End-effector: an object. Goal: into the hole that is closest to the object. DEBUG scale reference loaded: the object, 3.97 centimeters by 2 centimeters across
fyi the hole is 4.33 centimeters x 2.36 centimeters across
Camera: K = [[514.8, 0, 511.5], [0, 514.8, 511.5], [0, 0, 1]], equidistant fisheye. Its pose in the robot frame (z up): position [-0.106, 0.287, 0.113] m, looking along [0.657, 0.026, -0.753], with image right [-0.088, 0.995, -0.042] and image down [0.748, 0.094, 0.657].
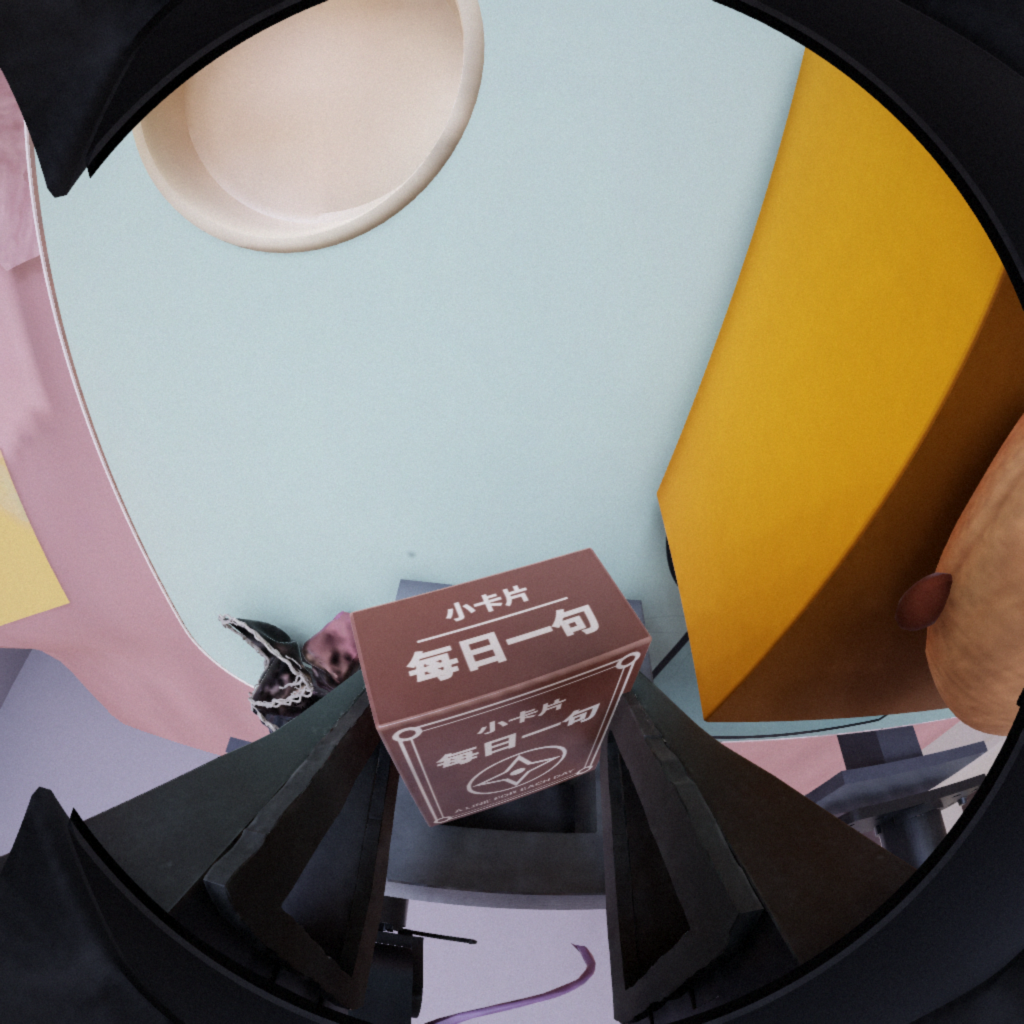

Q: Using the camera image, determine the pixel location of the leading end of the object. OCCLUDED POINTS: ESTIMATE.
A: (499, 762)
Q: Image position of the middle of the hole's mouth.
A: (514, 788)
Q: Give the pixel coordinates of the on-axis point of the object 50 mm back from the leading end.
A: (498, 646)
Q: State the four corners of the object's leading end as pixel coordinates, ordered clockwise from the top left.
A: (404, 750), (560, 700), (596, 769), (429, 828)
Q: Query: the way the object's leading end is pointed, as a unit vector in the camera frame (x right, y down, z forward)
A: [-0.02, 0.74, 0.67]
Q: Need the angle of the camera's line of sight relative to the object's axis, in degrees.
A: 20.0 deg
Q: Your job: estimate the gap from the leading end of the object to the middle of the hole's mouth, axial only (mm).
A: 19.3 mm
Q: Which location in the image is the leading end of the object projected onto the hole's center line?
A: (522, 763)
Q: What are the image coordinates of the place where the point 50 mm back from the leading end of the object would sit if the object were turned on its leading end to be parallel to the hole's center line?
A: (522, 643)
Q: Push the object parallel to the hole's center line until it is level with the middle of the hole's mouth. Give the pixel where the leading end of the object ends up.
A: (494, 787)
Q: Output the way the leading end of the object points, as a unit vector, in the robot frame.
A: [1.00, 0.07, -0.02]
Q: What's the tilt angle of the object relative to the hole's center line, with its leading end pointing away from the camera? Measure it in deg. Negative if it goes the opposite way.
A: +1.6
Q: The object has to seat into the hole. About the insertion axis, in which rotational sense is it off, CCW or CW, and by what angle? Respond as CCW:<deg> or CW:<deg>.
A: CCW:23.8
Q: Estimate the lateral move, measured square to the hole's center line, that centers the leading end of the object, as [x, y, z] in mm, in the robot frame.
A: [0.0, 5.2, -0.1]
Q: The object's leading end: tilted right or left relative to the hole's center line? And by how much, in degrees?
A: right, 3.8 deg
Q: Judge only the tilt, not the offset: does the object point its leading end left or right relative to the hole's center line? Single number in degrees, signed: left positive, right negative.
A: -3.8
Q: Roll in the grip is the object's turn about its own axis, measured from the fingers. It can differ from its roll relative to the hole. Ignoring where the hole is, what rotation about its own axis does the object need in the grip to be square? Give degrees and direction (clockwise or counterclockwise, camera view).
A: 23.2° clockwise
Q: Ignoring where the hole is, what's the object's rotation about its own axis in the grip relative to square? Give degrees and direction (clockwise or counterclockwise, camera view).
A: 23.2° counterclockwise
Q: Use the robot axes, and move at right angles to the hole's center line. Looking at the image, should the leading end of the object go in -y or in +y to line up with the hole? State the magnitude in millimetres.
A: +y, 5.2 mm
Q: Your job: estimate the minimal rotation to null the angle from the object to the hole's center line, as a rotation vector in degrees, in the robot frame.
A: [0, -1, -4]
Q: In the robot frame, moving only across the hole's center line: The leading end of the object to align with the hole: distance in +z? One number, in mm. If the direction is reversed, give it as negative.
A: -0.1
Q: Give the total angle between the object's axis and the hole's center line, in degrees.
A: 4.1 deg
